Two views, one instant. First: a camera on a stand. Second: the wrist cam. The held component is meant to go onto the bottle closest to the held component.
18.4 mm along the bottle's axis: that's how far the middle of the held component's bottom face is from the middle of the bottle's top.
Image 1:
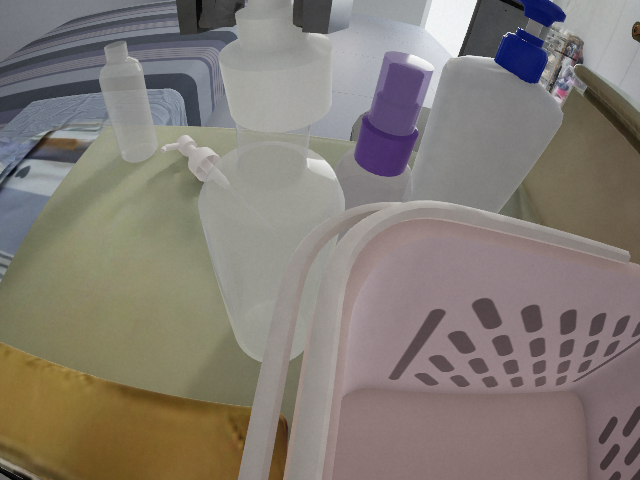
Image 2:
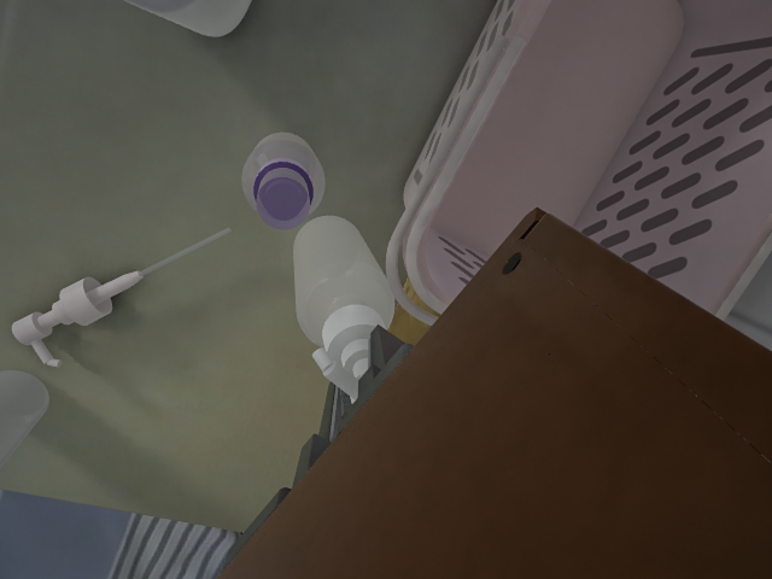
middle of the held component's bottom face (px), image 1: (280, 103)
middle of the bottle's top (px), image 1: (272, 163)
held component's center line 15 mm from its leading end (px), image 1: (276, 47)
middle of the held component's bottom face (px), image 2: (353, 331)
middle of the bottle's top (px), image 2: (349, 318)
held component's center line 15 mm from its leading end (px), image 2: (359, 351)
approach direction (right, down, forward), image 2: [-0.18, -0.32, 0.93]
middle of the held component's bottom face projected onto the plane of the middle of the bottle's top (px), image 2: (348, 314)
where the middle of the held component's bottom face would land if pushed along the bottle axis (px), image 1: (277, 161)
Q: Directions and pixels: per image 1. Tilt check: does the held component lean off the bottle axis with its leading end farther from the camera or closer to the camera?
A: farther
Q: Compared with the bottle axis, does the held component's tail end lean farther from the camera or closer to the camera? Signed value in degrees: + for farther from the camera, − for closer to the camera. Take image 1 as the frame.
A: -3.2
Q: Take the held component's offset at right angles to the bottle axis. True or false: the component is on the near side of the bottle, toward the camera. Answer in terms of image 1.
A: False
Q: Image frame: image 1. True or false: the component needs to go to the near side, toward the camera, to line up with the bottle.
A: True
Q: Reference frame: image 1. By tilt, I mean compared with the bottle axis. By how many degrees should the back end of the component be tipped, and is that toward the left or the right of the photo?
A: 6.4°, toward the right.
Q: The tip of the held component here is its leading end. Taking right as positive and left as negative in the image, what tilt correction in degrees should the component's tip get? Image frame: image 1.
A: -6.4°
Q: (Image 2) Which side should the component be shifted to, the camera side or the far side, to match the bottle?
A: The far side, 1.9 mm.
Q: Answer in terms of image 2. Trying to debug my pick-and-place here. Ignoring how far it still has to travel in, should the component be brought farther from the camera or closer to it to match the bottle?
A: Farther
